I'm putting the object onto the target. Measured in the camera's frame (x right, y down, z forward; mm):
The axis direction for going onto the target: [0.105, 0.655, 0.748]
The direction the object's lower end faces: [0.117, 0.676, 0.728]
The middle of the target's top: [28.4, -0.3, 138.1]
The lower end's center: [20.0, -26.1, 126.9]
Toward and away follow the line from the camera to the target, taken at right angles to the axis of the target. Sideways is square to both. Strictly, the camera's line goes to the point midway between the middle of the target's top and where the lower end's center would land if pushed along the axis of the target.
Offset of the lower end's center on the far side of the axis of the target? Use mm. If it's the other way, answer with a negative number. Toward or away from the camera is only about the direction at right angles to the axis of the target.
11.1

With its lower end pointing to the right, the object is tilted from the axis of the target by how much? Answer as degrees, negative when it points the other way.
1

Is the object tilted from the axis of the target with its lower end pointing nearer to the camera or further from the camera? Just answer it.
nearer

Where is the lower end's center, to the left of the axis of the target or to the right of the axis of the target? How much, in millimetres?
left, 7.5 mm
